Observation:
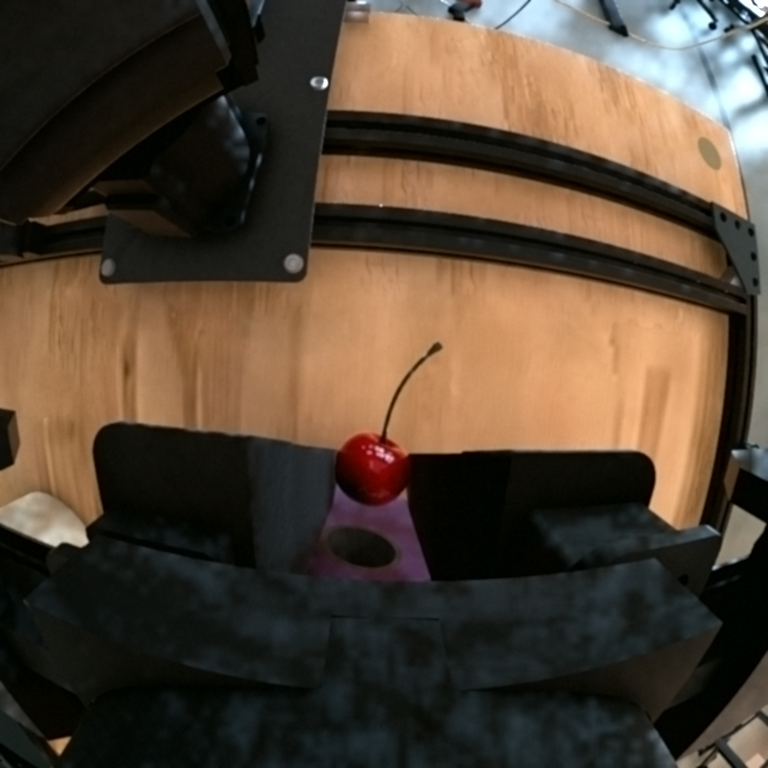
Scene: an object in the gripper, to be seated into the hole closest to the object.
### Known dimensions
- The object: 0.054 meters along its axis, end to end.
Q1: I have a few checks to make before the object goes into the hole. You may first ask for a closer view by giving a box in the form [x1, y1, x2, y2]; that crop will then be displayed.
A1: [120, 210, 510, 600]
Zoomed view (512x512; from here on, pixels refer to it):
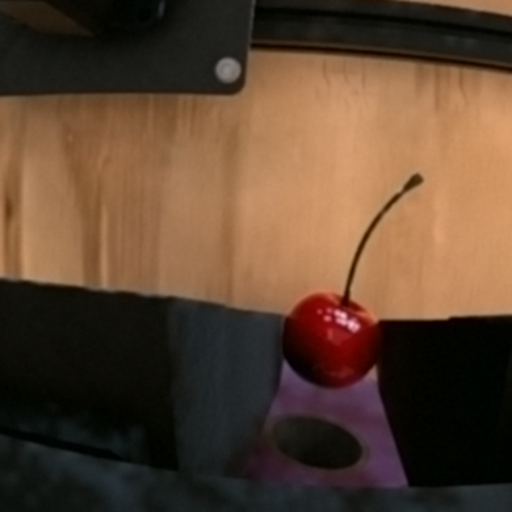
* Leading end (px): (313, 377)
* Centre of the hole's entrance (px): (316, 441)
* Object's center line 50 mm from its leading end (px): (402, 184)
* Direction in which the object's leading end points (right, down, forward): [-0.41, 0.91, 0.09]
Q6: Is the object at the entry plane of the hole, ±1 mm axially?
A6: No
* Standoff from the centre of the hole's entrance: 1.84 cm
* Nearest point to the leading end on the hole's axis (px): (332, 377)
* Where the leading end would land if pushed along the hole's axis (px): (298, 442)
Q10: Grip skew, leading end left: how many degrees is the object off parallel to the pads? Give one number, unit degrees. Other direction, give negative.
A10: +20
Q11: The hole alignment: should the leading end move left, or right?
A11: Right
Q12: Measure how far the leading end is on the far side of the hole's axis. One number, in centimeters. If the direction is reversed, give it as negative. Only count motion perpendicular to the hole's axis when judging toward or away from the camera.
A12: -0.31
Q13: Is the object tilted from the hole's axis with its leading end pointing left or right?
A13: Left
